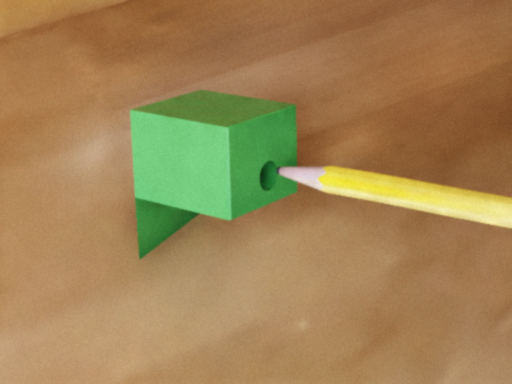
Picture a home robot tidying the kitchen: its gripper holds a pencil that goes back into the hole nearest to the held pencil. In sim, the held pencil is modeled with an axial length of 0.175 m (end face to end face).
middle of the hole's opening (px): [268, 175]
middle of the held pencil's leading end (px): [276, 170]
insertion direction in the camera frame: [-0.78, -0.17, 0.59]
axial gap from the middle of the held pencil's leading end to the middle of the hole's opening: 2.7 mm
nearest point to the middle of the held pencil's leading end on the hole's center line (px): [276, 177]
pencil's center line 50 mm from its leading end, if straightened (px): [433, 202]
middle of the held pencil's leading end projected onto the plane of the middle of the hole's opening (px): [269, 168]

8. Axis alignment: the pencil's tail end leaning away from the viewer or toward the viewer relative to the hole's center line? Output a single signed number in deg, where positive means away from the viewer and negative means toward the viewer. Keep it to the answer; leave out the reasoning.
4
